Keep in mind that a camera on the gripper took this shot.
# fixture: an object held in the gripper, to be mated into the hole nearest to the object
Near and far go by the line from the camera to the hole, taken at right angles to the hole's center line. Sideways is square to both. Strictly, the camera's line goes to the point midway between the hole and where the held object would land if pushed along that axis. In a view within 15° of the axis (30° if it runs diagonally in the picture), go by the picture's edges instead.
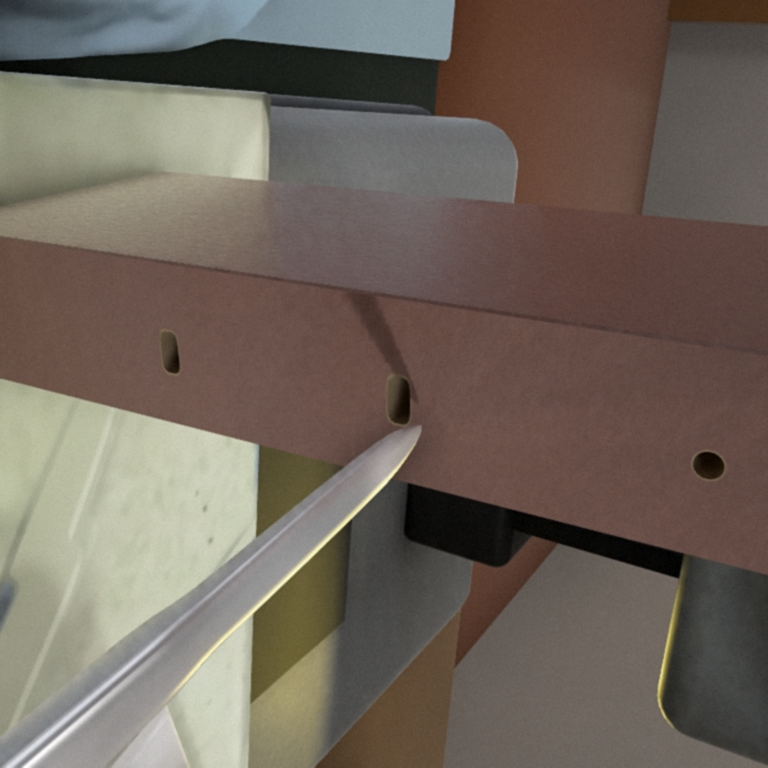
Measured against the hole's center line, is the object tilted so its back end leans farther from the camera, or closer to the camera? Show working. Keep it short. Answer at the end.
If it were straight, the object would be seen about 36° from end-on
It's seen about 29° from end-on
Its back end leans 36 - 29 = 7° closer to the camera, so its leading end points farther from the camera
Answer: closer

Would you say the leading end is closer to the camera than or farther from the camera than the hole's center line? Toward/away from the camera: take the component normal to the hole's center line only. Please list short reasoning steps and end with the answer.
Leading end at [420, 428], hole at [398, 400]
Gap along the axis ≈ 2.5 mm
Pushed straight in, it lands at [429, 420]
Its miss has a component of 11.4 px closer to the camera
Scale that way ≈ 6.41 px/mm
Offset = 11.4 / 6.41 = 1.8 mm
Answer: closer

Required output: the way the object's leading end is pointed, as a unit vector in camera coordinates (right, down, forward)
[0.40, -0.28, 0.87]

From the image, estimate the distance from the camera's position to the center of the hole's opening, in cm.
11.4 cm
